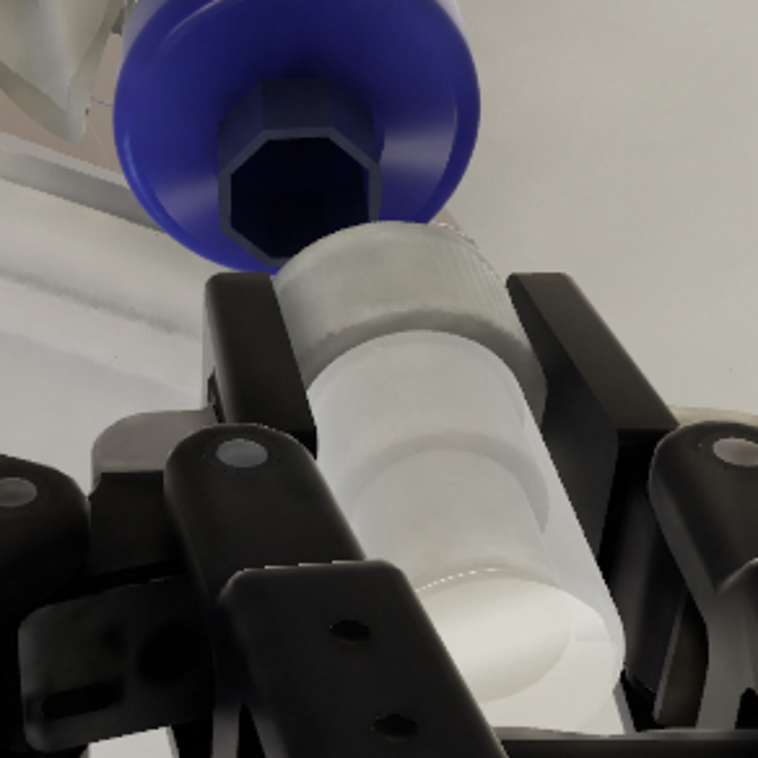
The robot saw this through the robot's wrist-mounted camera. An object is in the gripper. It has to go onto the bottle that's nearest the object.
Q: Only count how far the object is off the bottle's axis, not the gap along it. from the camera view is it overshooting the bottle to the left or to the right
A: to the right
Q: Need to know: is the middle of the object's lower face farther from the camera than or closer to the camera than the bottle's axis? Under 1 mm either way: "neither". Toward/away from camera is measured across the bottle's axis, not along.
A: Closer
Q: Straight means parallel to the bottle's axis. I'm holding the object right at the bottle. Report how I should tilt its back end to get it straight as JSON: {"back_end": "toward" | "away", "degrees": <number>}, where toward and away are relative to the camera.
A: {"back_end": "away", "degrees": 3.1}
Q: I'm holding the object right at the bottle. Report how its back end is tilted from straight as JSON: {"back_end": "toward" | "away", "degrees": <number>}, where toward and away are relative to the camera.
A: {"back_end": "toward", "degrees": 3.1}
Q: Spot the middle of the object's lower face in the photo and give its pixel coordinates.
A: (379, 335)
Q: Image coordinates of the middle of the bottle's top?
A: (299, 199)
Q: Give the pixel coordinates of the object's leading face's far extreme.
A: (389, 440)
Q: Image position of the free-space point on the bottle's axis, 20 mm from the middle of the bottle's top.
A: (305, 284)
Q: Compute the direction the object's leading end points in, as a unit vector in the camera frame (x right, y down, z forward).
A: [0.02, -0.51, 0.86]
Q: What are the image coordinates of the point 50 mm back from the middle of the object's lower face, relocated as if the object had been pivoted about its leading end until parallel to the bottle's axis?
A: (429, 692)
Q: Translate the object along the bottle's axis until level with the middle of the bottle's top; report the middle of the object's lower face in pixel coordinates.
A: (355, 164)
